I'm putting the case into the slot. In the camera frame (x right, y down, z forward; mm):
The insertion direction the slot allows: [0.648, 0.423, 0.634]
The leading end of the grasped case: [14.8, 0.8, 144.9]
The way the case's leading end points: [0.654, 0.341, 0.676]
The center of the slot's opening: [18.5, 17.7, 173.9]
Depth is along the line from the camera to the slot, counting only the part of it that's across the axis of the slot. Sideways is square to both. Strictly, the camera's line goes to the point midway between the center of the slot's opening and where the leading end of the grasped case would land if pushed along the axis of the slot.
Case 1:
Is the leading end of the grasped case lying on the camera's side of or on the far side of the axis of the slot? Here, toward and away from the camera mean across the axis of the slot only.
camera's side

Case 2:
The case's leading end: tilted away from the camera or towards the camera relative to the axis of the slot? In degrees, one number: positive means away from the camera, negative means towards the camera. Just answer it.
3

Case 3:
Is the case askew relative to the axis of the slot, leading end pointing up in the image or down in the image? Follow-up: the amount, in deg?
4 degrees up

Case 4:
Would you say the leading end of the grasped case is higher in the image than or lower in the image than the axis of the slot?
higher
